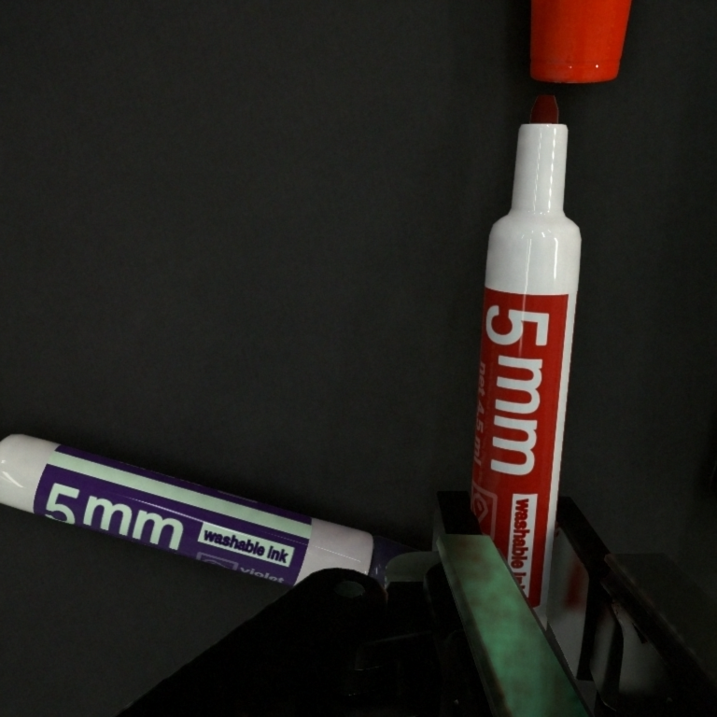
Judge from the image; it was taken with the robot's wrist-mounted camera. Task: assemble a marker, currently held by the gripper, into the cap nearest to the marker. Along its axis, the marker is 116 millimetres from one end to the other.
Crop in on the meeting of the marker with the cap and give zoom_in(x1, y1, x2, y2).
zoom_in(380, 30, 630, 280)
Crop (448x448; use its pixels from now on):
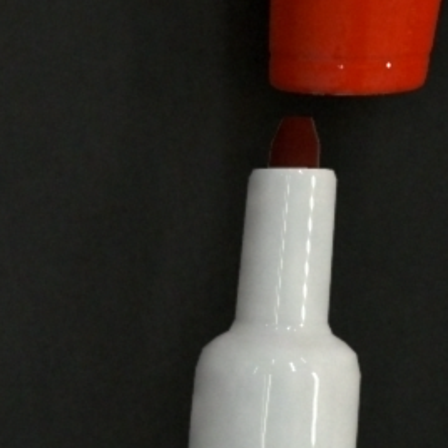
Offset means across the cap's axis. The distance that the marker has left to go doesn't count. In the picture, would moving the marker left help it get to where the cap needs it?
No
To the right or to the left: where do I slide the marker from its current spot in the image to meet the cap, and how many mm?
To the right, 4.5 mm
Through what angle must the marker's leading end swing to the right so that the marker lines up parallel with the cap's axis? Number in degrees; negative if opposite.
0.5
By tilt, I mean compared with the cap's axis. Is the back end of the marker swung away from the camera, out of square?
No
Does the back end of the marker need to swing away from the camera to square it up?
Yes
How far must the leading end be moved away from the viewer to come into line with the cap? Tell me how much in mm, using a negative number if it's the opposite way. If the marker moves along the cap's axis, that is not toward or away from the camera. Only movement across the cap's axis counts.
6.0
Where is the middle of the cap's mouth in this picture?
(345, 85)
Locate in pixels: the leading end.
(297, 117)
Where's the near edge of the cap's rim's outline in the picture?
(346, 94)
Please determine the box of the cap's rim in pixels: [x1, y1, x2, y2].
[278, 78, 414, 94]
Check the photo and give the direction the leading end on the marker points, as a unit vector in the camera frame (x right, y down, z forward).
[0.02, -0.97, -0.25]
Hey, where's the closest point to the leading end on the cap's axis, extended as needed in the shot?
(343, 109)
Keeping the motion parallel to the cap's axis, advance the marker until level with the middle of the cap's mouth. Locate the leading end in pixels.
(299, 93)
